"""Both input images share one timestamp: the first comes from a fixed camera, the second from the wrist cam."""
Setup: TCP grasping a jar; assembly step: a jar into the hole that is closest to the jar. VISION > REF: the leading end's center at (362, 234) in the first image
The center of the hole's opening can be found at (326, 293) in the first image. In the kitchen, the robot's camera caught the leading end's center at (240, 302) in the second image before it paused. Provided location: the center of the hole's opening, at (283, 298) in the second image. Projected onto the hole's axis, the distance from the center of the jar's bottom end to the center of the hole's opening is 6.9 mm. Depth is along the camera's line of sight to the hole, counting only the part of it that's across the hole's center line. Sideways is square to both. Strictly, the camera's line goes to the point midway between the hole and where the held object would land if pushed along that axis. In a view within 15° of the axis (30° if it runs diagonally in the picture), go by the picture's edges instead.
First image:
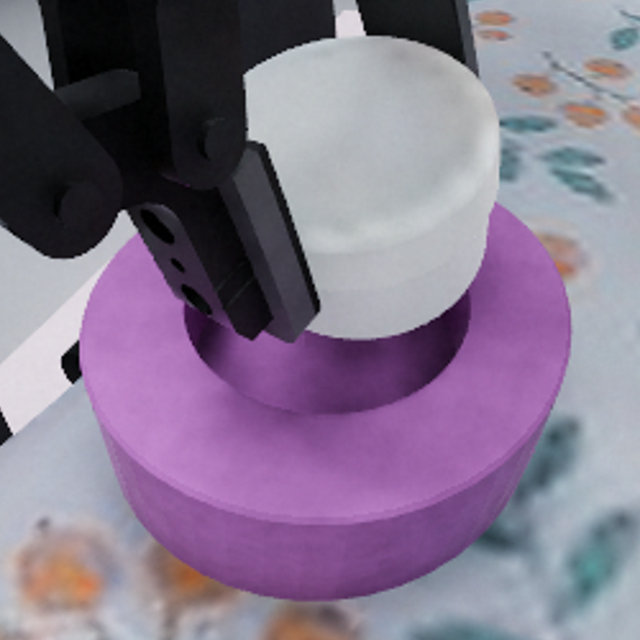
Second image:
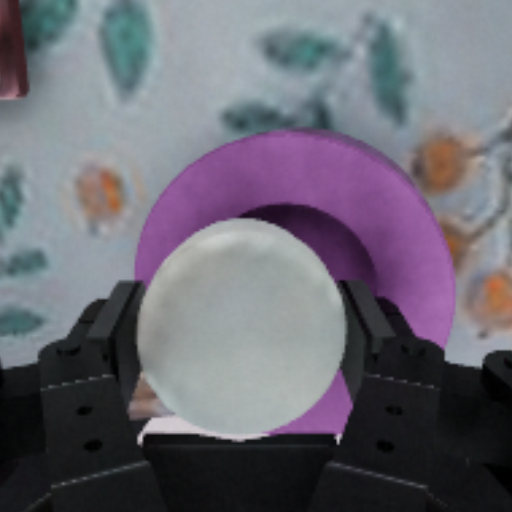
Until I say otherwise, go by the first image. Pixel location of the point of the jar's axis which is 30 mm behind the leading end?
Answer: (342, 117)

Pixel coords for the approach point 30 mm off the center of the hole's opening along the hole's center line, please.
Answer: (322, 163)

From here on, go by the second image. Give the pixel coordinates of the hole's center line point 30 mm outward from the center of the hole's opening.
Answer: (265, 336)

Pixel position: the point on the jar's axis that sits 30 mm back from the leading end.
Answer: (238, 341)

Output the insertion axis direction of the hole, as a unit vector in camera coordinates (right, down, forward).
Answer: [0.24, -0.29, 0.93]

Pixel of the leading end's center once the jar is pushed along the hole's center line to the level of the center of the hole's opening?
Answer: (245, 294)

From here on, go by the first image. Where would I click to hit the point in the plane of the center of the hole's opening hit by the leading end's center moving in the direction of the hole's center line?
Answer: (361, 260)

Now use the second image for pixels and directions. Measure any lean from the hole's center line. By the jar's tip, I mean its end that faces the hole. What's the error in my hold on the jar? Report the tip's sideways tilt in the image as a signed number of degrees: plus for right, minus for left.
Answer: -10.7°

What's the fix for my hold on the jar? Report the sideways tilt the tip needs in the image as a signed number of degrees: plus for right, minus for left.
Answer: 10.7°

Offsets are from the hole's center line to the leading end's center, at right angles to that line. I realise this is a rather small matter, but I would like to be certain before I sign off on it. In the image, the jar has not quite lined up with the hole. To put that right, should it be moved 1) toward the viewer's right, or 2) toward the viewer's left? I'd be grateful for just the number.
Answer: 1

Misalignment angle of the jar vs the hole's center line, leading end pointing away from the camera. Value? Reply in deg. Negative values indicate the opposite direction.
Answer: 6.4

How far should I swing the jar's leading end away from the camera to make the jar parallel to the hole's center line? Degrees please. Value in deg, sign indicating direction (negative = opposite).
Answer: -6.4

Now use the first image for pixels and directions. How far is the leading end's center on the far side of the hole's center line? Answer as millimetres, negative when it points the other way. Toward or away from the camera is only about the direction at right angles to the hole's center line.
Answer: 10

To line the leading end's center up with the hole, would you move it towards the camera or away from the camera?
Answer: towards
